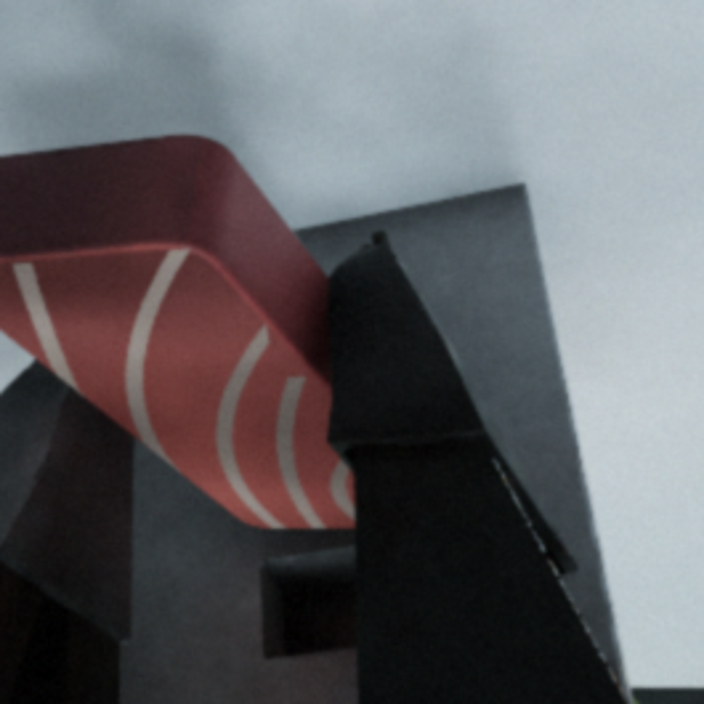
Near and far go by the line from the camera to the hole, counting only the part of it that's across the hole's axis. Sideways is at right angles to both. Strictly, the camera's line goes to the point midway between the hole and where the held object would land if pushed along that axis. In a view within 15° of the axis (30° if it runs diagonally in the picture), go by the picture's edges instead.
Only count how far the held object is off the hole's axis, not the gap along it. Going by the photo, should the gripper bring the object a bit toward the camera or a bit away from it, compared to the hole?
A bit toward the camera, 10.9 mm.
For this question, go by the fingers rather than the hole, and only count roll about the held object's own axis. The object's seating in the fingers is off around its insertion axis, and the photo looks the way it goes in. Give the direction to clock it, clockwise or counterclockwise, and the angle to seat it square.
counterclockwise, 10.1°
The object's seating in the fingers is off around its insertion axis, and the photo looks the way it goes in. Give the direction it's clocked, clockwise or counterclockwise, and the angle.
clockwise, 10.1°
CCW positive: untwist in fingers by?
+10.1°
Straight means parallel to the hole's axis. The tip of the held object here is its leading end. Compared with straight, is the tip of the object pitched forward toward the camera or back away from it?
The tip is pitched back away from the camera.
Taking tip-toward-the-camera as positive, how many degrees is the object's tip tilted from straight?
-3.0 degrees
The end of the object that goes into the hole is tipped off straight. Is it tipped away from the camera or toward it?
away
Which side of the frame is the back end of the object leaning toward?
Left
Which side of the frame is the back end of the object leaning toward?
Left
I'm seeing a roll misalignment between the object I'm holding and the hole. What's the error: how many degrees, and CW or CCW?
10.7° CW
